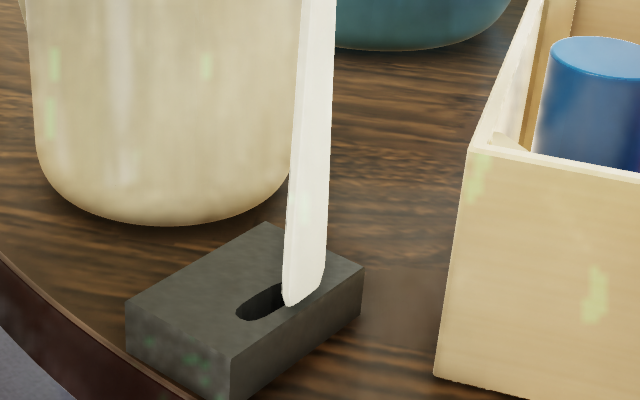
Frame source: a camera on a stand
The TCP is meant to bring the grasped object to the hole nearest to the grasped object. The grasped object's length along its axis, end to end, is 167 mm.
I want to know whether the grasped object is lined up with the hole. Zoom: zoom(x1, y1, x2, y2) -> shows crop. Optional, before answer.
zoom(150, 100, 420, 370)
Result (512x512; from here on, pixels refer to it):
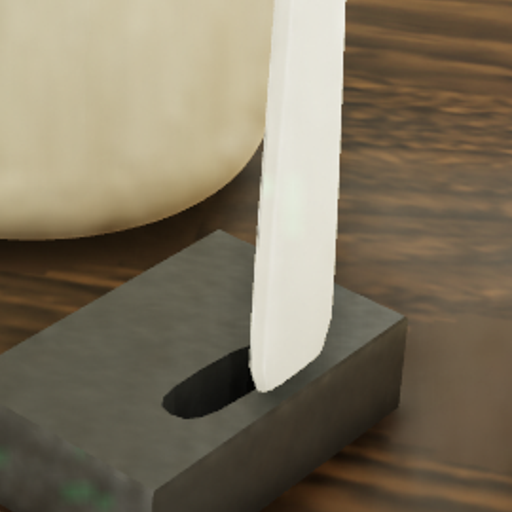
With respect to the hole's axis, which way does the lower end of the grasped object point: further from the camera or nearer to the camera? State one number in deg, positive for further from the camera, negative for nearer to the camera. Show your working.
If it were straight, the grasped object would be seen about 55° from end-on
It's seen about 50° from end-on
Its rear end leans 55 - 50 = 5° nearer to the camera, so its lower end points further from the camera
Final answer: 5
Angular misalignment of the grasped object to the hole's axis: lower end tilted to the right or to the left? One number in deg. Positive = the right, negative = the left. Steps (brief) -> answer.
Lower end at (289, 367)
30 mm back along its center line: (300, 168)
If it were straight, that would be at (305, 156)
The difference has a component of 4.0 px to the left
At about 8.59 px/mm, that's 4.0 / 8.59 = 0.5 mm
Its rear end leans asin(0.5 / 30) = 1° that way, so its lower end points to the right
Final answer: 1
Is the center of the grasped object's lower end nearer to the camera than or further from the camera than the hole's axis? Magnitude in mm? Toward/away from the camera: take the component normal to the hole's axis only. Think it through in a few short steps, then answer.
Lower end at (289, 367), hole at (226, 380)
Gap along the axis ≈ 1.8 mm
Pushed straight in, it lands at (288, 379)
Its miss has a component of 5.1 px further from the camera
Scale that way ≈ 4.64 px/mm
Offset = 5.1 / 4.64 = 1.1 mm
Final answer: 1.1 mm further
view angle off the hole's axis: 55°
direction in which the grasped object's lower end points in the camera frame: [-0.05, 0.82, 0.57]
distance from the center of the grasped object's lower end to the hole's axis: 7.8 mm
